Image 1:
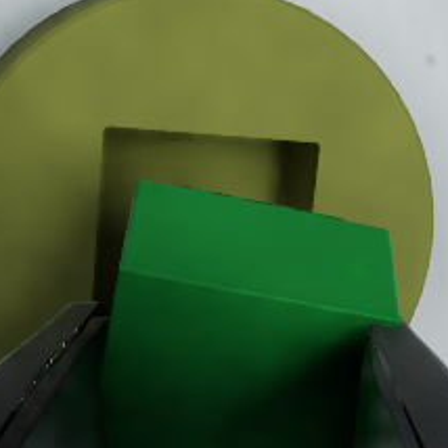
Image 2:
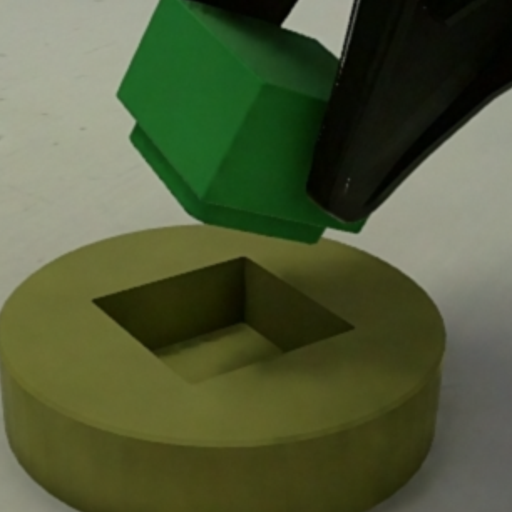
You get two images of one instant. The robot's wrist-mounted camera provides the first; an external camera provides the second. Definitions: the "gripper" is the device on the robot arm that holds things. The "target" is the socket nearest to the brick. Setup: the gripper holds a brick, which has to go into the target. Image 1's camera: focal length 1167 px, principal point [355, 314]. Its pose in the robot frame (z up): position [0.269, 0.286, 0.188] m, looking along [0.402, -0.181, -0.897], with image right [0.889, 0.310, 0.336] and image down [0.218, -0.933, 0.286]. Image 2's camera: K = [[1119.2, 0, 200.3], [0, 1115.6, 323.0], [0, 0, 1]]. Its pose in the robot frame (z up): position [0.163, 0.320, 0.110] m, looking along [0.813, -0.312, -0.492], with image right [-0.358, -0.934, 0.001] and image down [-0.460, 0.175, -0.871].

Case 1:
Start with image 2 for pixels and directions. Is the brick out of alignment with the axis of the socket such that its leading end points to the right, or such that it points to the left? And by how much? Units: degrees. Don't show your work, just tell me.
left, 26 degrees

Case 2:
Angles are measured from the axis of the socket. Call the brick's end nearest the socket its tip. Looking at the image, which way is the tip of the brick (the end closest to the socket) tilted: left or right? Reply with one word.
left
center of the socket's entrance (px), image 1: [206, 242]
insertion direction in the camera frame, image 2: [0.00, 0.87, 0.49]
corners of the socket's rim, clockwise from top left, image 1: [103, 125], [320, 143], [297, 346], [89, 344]
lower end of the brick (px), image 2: [222, 190]

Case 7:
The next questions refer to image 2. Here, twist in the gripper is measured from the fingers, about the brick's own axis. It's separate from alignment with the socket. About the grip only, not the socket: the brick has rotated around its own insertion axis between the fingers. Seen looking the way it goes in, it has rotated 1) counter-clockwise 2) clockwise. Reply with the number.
2

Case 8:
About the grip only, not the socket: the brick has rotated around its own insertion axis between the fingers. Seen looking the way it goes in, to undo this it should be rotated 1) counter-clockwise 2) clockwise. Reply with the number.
1
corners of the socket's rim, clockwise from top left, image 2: [89, 300], [244, 255], [356, 328], [190, 385]
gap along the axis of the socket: 2.27 cm
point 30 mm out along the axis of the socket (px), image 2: [222, 147]
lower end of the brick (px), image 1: [241, 282]

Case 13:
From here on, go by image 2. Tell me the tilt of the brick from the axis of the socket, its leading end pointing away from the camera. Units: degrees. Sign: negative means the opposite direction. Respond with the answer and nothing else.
-1

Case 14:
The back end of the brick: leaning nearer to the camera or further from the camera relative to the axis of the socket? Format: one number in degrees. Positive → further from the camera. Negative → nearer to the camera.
+1

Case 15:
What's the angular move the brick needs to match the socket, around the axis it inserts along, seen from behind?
4 degrees counterclockwise

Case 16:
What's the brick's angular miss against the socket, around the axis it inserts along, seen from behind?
4 degrees clockwise
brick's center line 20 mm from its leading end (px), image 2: [281, 80]
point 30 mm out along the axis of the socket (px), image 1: [257, 296]
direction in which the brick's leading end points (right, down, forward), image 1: [-0.04, -0.61, 0.79]
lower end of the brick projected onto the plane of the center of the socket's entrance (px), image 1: [204, 242]
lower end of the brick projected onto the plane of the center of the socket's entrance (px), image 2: [221, 314]
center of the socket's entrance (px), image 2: [220, 313]

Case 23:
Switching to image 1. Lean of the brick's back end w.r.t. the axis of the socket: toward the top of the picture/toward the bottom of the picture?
down
